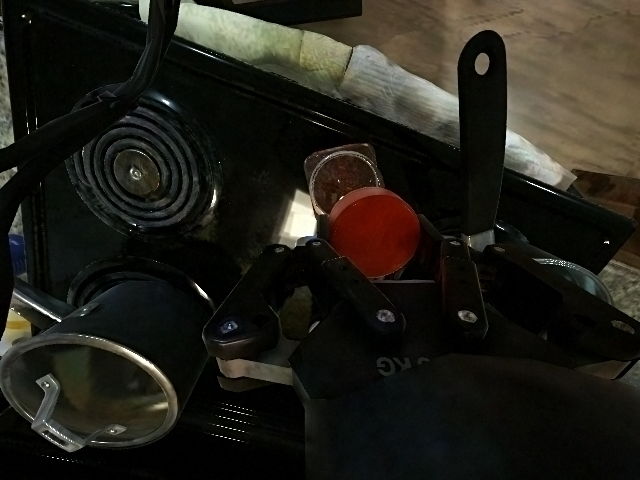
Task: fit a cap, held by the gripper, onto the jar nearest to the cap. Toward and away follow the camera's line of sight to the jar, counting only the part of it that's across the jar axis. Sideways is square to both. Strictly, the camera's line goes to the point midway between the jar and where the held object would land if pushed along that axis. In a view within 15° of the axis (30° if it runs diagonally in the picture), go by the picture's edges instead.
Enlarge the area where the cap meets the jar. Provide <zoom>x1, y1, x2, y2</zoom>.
<zoom>270, 130, 500, 360</zoom>
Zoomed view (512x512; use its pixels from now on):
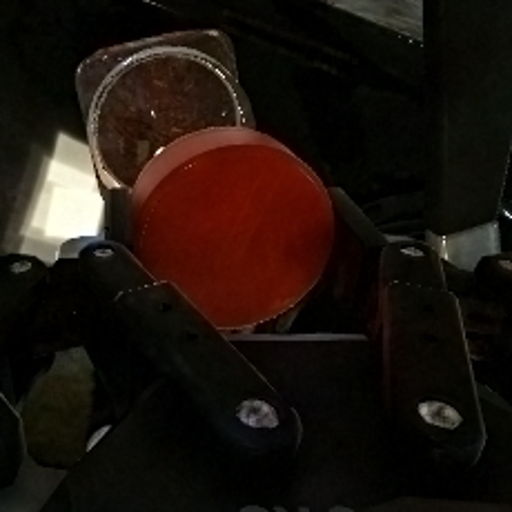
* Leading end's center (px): (217, 216)
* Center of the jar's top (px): (173, 140)
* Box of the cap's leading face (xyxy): [126, 126, 309, 296]
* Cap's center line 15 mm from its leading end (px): (229, 236)
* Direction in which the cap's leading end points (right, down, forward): [-0.04, -0.42, 0.91]
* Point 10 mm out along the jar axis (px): (176, 147)
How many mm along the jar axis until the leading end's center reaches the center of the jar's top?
Can't tell exactly when looking along the axis: roughly 0 to 14 mm. A look from the side would settle it.
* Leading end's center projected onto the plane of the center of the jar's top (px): (213, 209)
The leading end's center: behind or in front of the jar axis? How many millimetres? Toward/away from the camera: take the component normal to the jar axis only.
Behind, 25.7 mm
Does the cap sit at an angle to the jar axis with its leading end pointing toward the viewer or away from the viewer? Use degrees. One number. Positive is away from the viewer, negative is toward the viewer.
-5
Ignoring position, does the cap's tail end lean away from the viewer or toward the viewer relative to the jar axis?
Away
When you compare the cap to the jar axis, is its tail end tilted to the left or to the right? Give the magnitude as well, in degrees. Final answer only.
0°
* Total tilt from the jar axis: 5°
